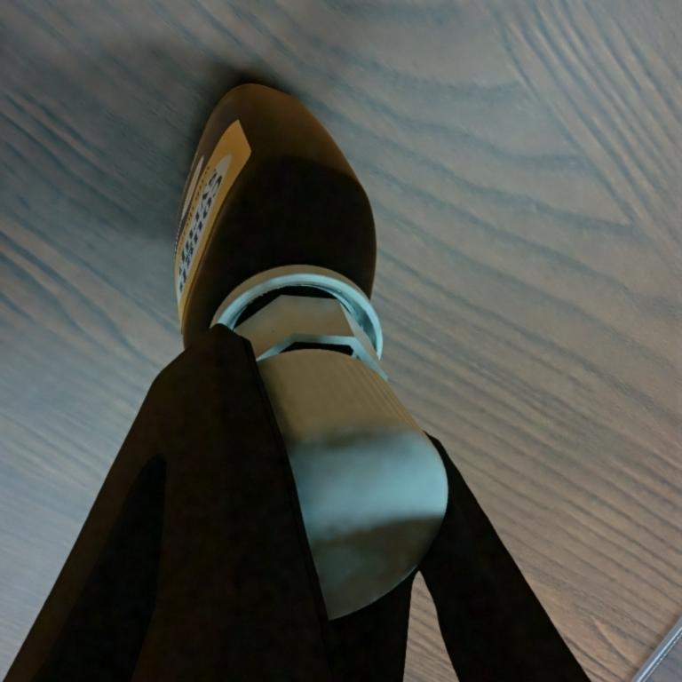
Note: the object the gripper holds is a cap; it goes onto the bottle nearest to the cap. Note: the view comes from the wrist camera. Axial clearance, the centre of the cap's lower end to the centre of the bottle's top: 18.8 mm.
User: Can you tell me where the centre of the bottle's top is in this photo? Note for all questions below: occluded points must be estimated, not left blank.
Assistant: [311, 399]
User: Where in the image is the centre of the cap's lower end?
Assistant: [293, 452]
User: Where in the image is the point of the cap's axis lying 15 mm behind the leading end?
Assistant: [333, 527]
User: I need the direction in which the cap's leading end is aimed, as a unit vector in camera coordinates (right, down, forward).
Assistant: [-0.34, -0.44, 0.83]
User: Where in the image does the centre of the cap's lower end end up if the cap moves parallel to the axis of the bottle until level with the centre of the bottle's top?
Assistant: [274, 373]
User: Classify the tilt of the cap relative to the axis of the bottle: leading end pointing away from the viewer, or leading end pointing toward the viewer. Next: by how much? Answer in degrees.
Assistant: away, 1 deg
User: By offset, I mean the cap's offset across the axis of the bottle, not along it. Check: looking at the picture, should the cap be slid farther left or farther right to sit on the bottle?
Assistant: Farther right
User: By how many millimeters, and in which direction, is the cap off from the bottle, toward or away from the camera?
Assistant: 6.4 mm toward the camera
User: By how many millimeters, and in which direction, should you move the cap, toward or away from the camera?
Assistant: 6.4 mm away from the camera
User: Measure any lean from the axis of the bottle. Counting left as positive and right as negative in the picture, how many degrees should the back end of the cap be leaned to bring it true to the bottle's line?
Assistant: 9°
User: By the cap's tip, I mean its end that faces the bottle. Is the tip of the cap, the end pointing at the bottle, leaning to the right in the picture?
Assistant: No
